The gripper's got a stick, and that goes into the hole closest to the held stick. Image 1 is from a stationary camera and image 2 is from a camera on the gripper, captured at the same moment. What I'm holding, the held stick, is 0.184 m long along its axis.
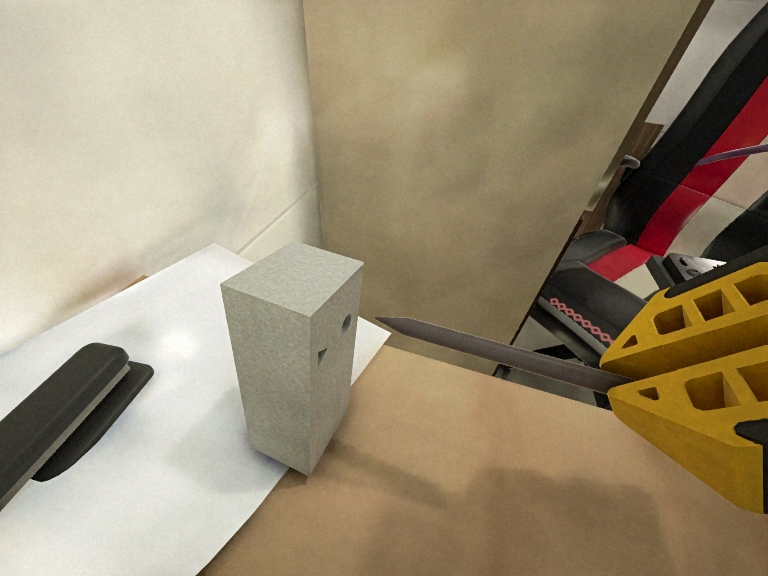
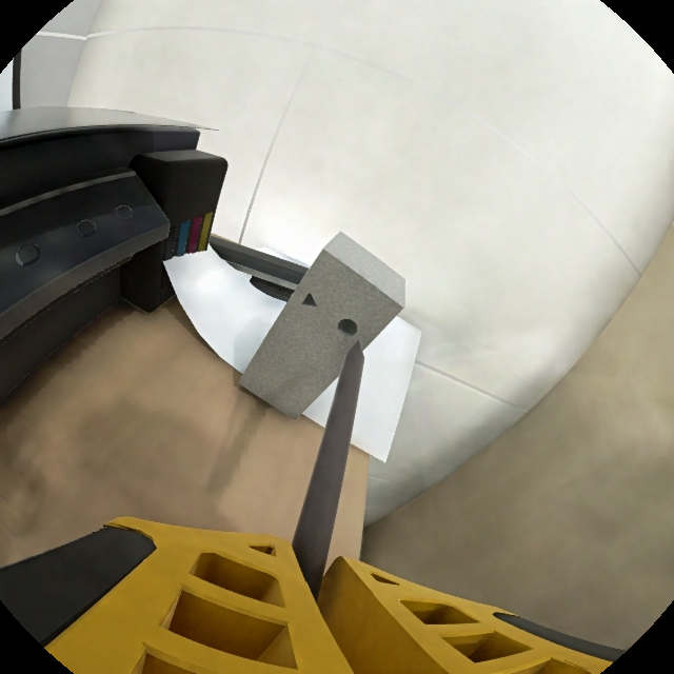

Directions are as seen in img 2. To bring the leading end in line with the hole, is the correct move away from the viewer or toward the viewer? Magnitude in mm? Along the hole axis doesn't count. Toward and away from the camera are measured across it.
2.4 mm away

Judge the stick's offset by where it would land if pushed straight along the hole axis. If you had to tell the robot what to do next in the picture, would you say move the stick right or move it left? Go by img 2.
I'd say move it left.

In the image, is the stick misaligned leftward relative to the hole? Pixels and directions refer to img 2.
No

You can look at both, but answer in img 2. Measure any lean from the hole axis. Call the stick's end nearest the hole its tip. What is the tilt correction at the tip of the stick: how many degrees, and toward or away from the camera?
3° toward the camera

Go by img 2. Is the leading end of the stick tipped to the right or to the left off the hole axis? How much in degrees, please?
2 degrees left

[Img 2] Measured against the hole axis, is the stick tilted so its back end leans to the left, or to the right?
Right

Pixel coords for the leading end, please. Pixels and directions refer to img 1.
(375, 317)

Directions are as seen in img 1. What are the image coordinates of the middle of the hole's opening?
(346, 324)

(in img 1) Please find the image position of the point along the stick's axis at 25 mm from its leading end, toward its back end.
(428, 332)

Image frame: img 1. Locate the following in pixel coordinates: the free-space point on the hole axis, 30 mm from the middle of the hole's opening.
(407, 346)

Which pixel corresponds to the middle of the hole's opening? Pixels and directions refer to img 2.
(347, 327)

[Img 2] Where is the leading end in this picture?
(358, 340)

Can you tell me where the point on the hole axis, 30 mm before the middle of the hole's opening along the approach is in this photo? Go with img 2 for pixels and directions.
(333, 364)

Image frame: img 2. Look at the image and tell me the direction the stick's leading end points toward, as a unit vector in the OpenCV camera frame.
[0.17, -0.48, 0.86]

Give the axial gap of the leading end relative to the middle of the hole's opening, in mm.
11.5

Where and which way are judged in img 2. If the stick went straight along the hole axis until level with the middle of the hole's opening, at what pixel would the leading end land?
(362, 328)

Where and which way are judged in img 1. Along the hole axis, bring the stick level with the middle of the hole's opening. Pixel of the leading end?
(352, 309)

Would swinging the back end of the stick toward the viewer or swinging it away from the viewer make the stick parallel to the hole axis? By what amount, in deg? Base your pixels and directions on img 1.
2 degrees away

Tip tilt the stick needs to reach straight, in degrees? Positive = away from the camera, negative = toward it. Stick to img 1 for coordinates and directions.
-2°
